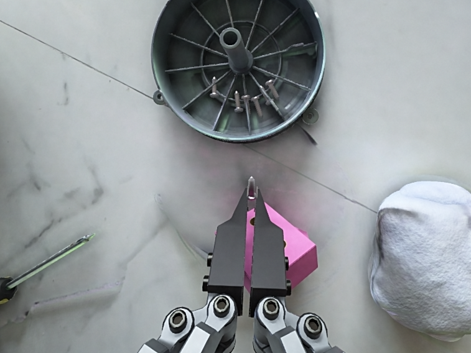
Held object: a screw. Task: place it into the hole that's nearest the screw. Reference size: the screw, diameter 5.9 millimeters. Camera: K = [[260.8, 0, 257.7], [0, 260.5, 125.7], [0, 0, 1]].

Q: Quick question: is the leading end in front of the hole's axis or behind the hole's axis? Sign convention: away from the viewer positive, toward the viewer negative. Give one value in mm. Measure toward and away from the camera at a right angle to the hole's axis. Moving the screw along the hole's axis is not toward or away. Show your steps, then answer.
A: Leading end at [251, 198], hole at [255, 221]
Gap along the axis ≈ 14.1 mm
Pushed straight in, it lands at [255, 216]
Its miss has a component of 4.2 px away from the viewer
Scale that way ≈ 1.22 px/mm
Offset = 4.2 / 1.22 = 3.4 mm
Answer: 3.4
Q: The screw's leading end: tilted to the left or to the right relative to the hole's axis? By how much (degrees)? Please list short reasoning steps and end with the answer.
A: Leading end at [251, 198]
10 mm back along its center line: [251, 184]
If it were straight, that would be at [248, 184]
The difference has a component of 2.7 px to the right
At about 1.79 px/mm, that's 2.7 / 1.79 = 1.5 mm
Its back end leans asin(1.5 / 10) = 9° that way, so its leading end points to the left
Answer: Left, 9 degrees
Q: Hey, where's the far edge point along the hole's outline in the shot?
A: [254, 217]
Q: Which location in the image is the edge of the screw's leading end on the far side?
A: [250, 194]
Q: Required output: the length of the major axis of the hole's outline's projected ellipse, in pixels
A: 12 px
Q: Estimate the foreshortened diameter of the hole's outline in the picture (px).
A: 8 px
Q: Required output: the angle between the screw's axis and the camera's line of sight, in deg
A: 49 degrees
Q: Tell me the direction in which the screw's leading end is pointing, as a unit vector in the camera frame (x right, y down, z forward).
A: [-0.01, 0.90, 0.44]
